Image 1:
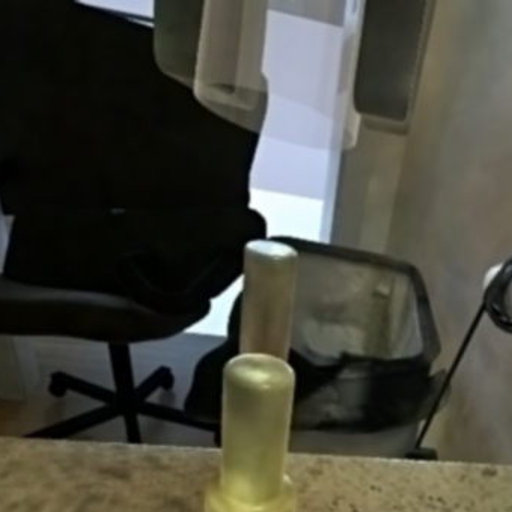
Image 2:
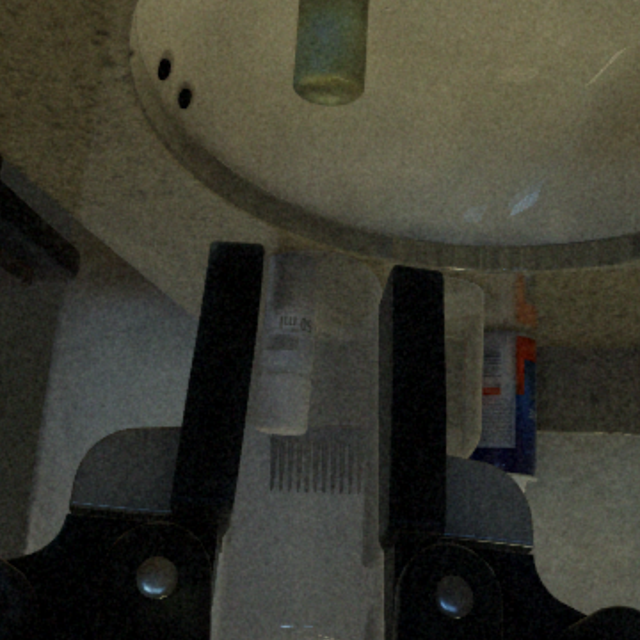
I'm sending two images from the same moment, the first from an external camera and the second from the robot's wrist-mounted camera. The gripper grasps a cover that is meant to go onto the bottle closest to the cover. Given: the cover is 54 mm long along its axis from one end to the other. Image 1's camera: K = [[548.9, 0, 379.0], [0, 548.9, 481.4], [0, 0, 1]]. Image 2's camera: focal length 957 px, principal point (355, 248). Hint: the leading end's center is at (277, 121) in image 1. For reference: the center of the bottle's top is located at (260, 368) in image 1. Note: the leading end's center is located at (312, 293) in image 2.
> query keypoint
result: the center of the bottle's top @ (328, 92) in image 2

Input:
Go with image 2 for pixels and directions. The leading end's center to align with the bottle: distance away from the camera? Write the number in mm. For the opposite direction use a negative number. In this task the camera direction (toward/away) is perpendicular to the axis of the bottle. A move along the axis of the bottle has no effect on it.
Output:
+2.7

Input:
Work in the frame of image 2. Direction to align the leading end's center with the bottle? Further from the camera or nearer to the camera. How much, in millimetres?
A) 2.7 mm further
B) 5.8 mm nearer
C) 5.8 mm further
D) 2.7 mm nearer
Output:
A

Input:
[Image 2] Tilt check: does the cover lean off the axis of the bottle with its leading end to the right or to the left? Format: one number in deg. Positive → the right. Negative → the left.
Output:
-2

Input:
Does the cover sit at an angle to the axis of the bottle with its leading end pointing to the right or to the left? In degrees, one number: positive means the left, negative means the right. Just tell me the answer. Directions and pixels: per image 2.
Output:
+2

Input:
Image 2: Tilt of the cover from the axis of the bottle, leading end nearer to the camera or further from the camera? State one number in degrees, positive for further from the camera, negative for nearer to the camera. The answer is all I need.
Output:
+21

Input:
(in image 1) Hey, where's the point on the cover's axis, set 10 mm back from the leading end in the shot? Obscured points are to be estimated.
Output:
(290, 33)

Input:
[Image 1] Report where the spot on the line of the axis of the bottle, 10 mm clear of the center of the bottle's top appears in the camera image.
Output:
(263, 312)

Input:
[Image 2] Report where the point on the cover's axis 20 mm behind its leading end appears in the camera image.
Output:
(307, 407)

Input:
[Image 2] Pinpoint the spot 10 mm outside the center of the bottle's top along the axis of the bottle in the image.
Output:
(324, 147)

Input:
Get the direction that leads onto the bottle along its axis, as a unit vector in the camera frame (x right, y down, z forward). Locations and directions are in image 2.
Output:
[0.06, -0.95, 0.32]

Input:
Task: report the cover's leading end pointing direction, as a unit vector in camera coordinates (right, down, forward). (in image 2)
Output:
[0.00, -0.77, 0.64]

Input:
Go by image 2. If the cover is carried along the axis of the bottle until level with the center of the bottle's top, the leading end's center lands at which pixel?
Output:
(327, 85)

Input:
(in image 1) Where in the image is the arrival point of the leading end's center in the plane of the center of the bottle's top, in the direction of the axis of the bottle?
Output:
(262, 361)
